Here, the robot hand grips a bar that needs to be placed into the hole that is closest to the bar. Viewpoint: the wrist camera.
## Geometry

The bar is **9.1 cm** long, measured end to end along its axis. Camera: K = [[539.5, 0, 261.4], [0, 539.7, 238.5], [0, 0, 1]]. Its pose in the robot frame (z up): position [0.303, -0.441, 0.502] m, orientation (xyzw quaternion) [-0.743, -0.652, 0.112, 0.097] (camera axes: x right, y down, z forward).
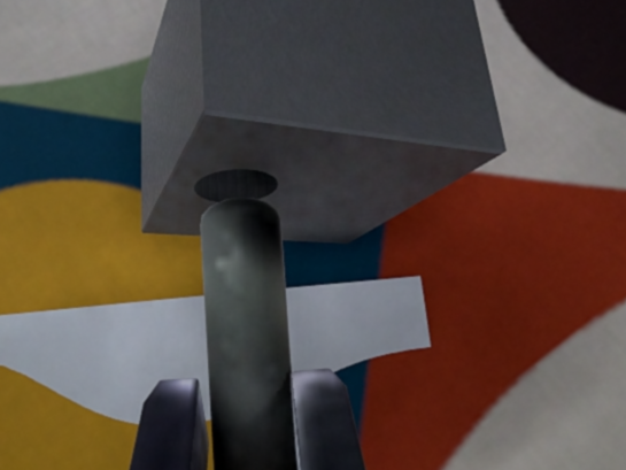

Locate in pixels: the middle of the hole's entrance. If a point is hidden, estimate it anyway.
(236, 187)
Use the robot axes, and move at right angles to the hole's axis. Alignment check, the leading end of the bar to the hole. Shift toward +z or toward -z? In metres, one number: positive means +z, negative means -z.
-0.002
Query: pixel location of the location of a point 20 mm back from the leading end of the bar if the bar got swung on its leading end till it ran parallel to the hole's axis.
(244, 300)
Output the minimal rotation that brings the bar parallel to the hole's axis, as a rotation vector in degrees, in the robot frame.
[-1, -11, 0]
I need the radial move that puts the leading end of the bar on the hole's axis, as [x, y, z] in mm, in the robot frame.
[0.0, -0.5, -1.8]
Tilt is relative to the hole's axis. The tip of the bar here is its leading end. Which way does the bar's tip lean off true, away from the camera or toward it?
Toward
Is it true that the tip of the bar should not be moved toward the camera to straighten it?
Yes
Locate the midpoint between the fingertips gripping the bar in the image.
(252, 410)
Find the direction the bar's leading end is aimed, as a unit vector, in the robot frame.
[-0.98, 0.06, 0.18]
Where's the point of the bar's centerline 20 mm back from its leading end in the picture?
(245, 302)
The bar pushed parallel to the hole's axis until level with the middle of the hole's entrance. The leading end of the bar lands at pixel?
(237, 183)
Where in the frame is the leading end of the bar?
(238, 198)
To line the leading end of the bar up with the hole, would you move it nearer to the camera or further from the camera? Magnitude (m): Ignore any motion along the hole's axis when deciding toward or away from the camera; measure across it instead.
0.002 m further
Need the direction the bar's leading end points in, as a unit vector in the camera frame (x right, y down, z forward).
[-0.07, -0.99, 0.11]
